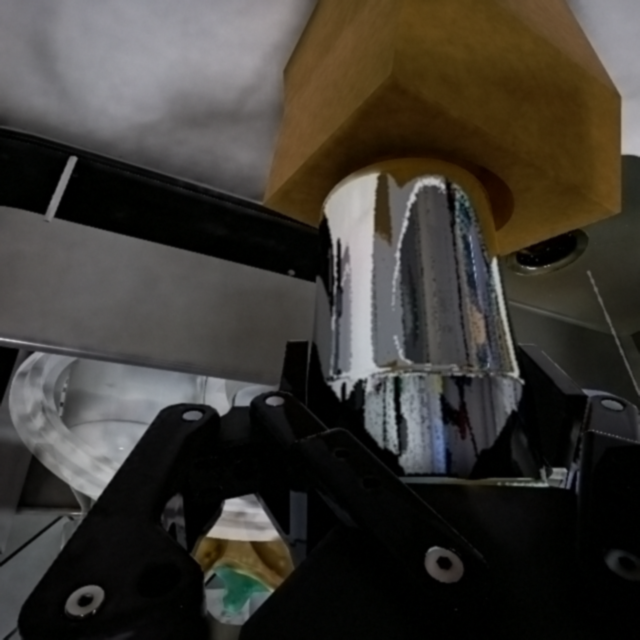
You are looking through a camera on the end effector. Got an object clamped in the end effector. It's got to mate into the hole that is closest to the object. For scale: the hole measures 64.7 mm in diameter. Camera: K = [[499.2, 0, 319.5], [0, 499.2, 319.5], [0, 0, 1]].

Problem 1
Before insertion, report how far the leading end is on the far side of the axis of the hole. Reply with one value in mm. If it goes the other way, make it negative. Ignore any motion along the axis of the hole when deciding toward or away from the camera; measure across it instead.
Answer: -9.9

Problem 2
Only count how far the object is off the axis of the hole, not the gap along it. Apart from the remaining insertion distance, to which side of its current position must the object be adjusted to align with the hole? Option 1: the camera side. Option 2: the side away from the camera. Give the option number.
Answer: 2

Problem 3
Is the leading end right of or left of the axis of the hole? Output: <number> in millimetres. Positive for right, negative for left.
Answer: -7.2

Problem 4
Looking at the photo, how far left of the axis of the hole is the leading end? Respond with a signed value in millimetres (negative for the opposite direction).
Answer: 7.2

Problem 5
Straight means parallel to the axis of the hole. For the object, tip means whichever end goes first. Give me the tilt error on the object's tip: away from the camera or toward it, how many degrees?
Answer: Away from the camera, 2°

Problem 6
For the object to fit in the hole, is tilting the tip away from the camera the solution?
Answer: No

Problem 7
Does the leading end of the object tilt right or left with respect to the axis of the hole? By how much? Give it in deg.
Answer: Left, 10 deg

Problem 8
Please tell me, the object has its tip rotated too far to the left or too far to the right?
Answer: Too far to the left.
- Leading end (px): x=401, y=203
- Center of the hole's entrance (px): x=421, y=207
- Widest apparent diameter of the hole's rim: 179 px
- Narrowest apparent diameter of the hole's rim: 93 px
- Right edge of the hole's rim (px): x=511, y=216
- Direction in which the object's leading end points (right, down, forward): [0.01, -0.94, 0.35]
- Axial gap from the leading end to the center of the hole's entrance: 5.3 mm
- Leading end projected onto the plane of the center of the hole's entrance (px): x=403, y=190
